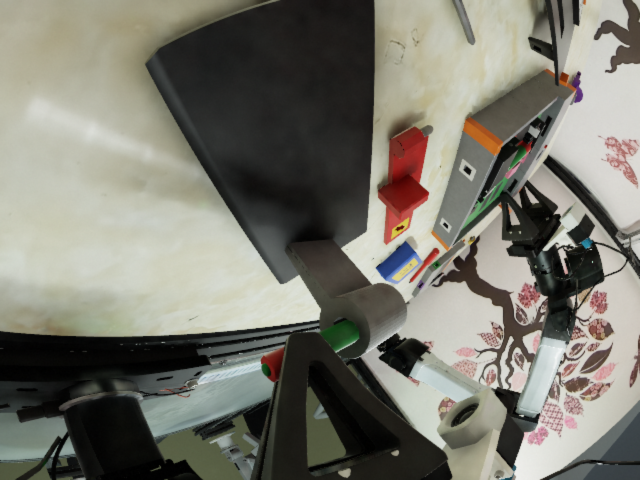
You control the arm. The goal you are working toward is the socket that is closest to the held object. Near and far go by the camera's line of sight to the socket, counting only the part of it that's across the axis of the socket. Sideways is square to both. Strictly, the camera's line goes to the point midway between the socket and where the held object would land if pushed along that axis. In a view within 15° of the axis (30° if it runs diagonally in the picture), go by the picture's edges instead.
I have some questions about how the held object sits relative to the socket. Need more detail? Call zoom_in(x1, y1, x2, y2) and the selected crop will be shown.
zoom_in(310, 280, 410, 380)
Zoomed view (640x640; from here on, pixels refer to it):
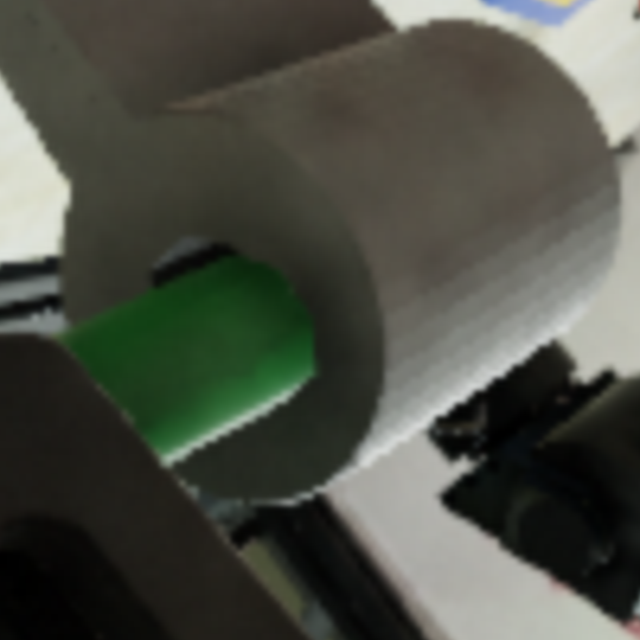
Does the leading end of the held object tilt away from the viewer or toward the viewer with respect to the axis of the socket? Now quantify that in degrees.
toward, 9°
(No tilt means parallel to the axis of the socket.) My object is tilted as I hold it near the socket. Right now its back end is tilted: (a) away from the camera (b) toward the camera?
a
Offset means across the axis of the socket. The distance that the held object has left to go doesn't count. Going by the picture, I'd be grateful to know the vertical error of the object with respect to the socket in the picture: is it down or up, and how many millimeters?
Down, 2.8 mm
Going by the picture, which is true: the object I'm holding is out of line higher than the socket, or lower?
lower
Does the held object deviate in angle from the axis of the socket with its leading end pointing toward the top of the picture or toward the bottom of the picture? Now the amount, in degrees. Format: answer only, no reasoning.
0°
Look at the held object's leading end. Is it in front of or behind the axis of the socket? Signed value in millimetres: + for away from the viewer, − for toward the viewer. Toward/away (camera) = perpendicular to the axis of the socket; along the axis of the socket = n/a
-5.6
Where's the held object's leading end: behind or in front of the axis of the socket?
in front
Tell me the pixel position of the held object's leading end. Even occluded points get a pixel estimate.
(263, 324)
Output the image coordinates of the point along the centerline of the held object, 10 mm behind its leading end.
(174, 369)
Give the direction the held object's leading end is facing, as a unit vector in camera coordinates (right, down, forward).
[0.76, -0.14, 0.63]
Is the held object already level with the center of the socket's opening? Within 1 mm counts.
yes
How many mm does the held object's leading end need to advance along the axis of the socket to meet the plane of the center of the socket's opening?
0.9 mm
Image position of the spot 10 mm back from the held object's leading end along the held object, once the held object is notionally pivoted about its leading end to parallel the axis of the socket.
(185, 363)
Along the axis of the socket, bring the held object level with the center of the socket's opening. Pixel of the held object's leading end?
(270, 321)
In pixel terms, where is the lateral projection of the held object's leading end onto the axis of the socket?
(204, 316)
